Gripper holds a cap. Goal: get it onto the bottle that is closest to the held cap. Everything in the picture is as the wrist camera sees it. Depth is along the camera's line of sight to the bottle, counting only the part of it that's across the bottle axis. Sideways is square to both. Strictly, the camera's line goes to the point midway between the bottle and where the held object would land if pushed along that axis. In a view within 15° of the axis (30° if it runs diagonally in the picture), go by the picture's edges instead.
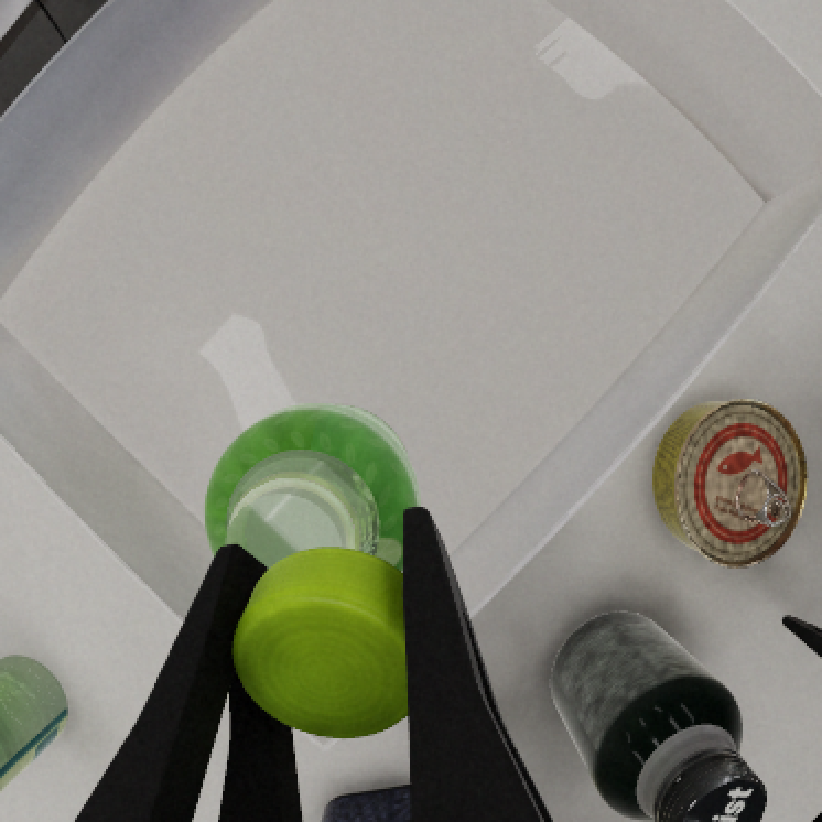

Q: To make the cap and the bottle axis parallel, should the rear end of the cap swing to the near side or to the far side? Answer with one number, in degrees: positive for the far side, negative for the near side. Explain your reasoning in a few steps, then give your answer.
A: If it were straight, the cap would be seen about 21° from end-on
It's seen about 39° from end-on
Its rear end leans 39 - 21 = 18° to the far side, so its leading end points to the near side
Answer: -18
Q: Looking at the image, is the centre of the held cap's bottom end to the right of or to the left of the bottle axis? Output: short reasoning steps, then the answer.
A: Leading end at (339, 627), bottle at (282, 553)
Gap along the axis ≈ 31.4 mm
Pushed straight on, it lands at (351, 575)
Its miss has a component of 72.2 px right
Scale that way ≈ 4.73 px/mm
Offset = 72.2 / 4.73 = 15.3 mm
Answer: right
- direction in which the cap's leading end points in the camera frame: [0.24, -0.46, 0.86]
